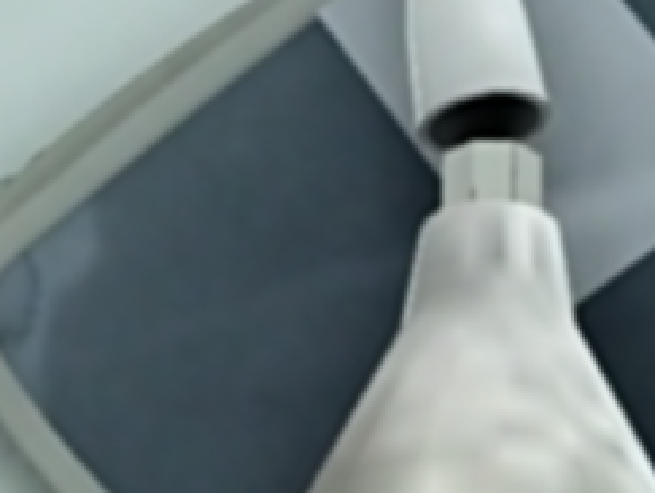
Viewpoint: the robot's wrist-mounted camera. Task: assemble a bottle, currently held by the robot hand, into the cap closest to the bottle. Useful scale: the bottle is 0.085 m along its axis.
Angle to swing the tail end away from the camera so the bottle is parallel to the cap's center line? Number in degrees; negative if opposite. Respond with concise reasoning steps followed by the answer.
If it were straight, the bottle would be seen about 63° from end-on
It's seen about 61° from end-on
Its tail end leans 63 - 61 = 2° closer to the camera, so its leading end points farther from the camera
=> 2

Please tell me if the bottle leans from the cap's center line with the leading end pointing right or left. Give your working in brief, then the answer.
Leading end at (491, 164)
30 mm back along its center line: (487, 403)
If it were straight, that would be at (534, 402)
The difference has a component of 46.3 px left
At about 9.1 px/mm, that's 46.3 / 9.1 = 5.1 mm
Its tail end leans asin(5.1 / 30) = 10° that way, so its leading end points right
=> Right

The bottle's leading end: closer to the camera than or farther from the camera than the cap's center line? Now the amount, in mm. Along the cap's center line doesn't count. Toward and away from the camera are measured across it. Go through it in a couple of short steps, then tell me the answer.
Leading end at (491, 164), cap at (483, 123)
Gap along the axis ≈ 5.0 mm
Pushed straight in, it lands at (484, 126)
Its miss has a component of 2.9 px farther from the camera
Scale that way ≈ 4.01 px/mm
Offset = 2.9 / 4.01 = 0.7 mm
=> 0.7 mm farther
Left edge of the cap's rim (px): (426, 134)
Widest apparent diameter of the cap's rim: 115 px
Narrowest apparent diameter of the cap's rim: 53 px
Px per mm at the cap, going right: 8.7
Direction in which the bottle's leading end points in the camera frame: [0.06, -0.92, 0.38]
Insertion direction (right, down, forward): [-0.12, -0.92, 0.37]
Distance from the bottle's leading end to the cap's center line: 0.7 mm
